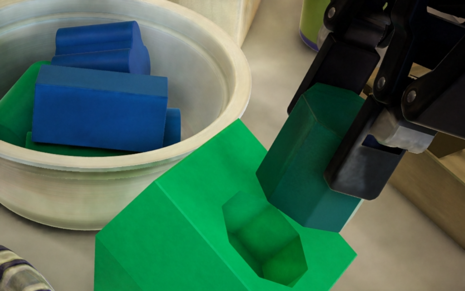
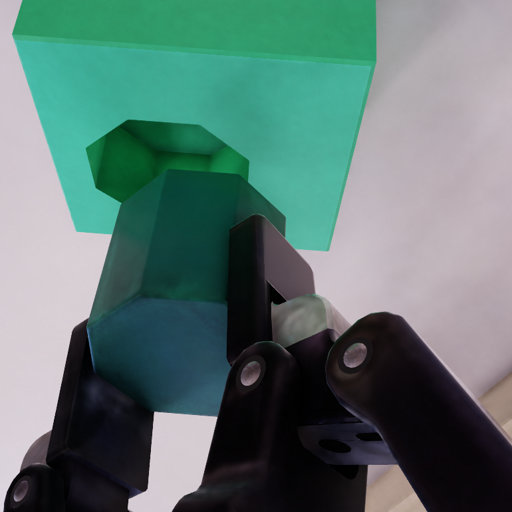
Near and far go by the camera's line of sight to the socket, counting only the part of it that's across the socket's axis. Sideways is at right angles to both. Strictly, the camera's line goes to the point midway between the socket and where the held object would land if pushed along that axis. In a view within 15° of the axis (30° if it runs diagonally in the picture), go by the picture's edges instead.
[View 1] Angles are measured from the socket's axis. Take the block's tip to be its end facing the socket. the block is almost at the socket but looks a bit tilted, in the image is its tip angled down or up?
its tip is angled down.
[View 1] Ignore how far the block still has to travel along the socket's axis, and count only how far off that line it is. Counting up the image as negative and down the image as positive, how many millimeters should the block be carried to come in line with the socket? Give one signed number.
+3.1 mm
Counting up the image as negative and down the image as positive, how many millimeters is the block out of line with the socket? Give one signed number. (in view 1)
-3.1 mm
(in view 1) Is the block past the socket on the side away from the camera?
Yes
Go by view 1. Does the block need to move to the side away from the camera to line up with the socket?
No
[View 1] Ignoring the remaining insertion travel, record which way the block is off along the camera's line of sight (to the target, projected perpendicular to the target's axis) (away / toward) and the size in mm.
Away, 10.5 mm
